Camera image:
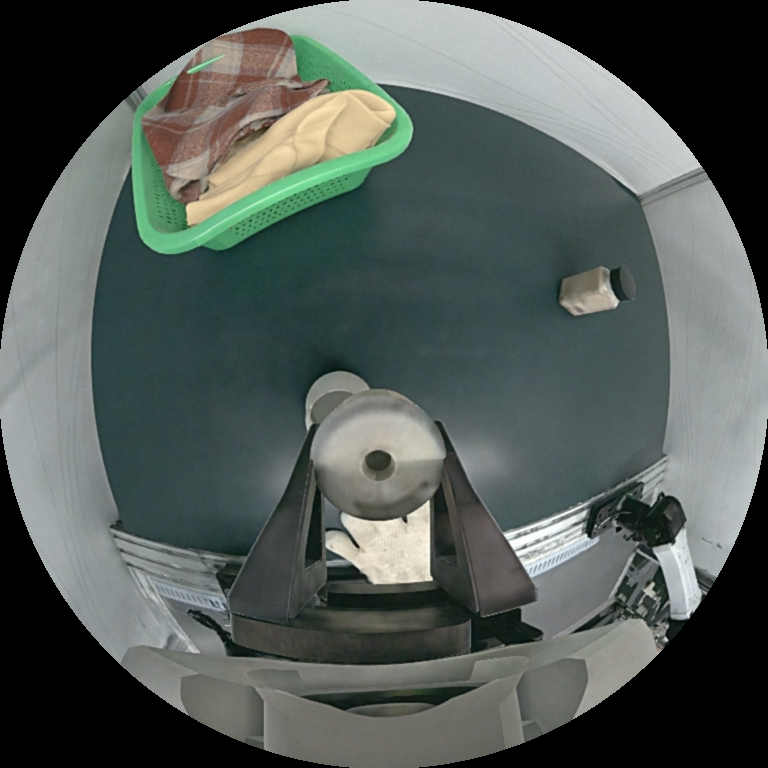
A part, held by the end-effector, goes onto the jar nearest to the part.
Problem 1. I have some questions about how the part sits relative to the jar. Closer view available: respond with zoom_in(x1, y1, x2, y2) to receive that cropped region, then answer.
zoom_in(280, 350, 490, 560)
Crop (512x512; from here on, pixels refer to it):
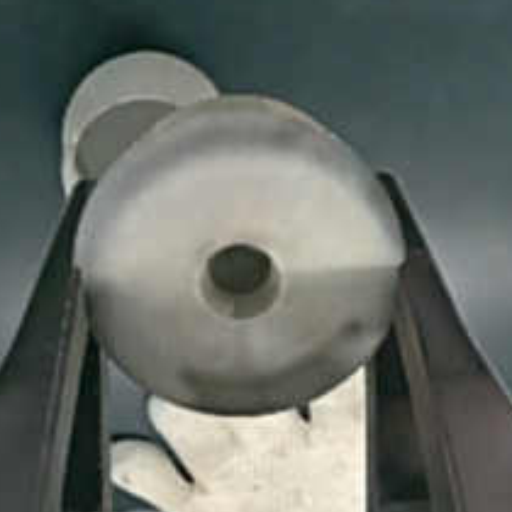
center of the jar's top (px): (146, 178)
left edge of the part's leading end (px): (114, 217)
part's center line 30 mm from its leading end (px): (239, 268)
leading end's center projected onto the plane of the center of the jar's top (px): (212, 168)
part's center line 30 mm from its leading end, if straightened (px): (264, 270)
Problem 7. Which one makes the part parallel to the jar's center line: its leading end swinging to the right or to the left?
left
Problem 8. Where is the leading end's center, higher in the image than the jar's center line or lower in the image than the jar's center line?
higher
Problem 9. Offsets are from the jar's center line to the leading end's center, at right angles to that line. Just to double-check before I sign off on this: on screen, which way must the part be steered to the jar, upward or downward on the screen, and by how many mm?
Downward, 2.4 mm
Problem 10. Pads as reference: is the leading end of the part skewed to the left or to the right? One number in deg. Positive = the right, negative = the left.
0.6
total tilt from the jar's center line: 7.4 degrees
